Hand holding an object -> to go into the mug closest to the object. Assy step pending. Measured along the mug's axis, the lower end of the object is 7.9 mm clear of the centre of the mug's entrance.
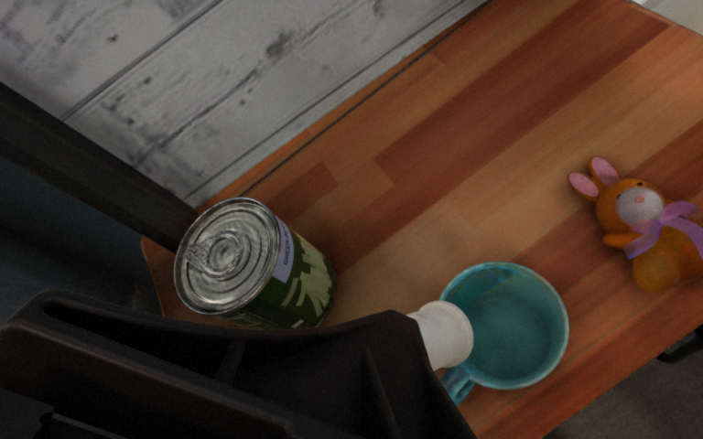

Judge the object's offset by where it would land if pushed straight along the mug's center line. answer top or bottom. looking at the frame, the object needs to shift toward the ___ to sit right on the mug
top
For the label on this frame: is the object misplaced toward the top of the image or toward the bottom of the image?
Bottom
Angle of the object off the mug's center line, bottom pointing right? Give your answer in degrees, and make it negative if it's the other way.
+23
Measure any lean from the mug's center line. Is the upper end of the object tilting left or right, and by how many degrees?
Left, 23 degrees
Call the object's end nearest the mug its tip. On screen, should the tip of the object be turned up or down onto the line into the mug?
down
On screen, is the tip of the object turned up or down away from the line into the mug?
up
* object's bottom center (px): (444, 332)
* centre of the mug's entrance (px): (498, 321)
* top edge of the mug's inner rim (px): (489, 264)
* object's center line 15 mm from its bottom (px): (426, 339)
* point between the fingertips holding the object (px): (379, 344)
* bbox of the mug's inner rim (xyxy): [438, 264, 564, 384]
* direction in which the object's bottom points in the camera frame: [0.68, -0.01, 0.74]
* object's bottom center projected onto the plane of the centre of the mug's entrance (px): (447, 335)
